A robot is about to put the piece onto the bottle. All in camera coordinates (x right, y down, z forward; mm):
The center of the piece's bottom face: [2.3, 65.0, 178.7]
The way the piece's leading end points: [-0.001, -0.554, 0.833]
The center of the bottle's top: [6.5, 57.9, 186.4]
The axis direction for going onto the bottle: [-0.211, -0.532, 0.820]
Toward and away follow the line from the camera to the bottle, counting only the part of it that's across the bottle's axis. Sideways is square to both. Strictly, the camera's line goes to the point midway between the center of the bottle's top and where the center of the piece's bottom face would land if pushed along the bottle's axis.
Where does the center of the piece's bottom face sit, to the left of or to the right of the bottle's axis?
left
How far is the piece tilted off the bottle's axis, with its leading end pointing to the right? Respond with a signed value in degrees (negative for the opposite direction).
+12
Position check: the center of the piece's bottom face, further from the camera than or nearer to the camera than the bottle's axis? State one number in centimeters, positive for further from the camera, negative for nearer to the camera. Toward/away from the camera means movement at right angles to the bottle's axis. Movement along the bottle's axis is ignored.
+0.05
